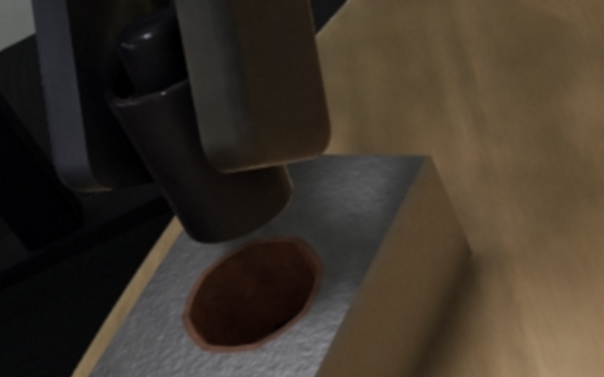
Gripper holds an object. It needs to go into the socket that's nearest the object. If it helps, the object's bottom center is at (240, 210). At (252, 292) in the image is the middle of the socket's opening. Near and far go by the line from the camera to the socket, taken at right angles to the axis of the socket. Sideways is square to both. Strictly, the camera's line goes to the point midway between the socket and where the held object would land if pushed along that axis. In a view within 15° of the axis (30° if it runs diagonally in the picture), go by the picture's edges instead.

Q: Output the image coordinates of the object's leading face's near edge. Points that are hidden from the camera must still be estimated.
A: (256, 232)
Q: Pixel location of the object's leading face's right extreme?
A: (292, 183)
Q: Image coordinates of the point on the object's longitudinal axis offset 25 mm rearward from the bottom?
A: (160, 46)
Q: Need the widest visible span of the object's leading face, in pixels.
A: 117 px
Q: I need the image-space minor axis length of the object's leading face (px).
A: 51 px
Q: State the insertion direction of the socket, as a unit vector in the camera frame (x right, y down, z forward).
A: [0.37, 0.65, 0.66]
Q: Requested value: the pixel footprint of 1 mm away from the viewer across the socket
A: 4.4
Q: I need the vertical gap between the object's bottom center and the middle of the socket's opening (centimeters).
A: 1.5 cm
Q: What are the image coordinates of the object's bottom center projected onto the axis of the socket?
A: (205, 220)
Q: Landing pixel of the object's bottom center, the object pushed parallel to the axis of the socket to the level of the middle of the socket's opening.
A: (285, 283)
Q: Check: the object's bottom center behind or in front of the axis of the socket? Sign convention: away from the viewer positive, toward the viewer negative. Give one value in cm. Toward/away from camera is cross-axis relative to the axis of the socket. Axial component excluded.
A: -0.2
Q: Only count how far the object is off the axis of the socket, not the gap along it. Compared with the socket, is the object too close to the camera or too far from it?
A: Too close
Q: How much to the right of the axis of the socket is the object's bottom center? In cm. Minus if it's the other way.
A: 0.5
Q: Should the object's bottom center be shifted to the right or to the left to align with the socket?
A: Left
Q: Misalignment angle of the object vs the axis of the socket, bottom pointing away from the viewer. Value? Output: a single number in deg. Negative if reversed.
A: -10
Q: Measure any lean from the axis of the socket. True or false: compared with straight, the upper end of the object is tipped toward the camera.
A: False
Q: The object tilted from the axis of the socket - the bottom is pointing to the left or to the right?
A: Left
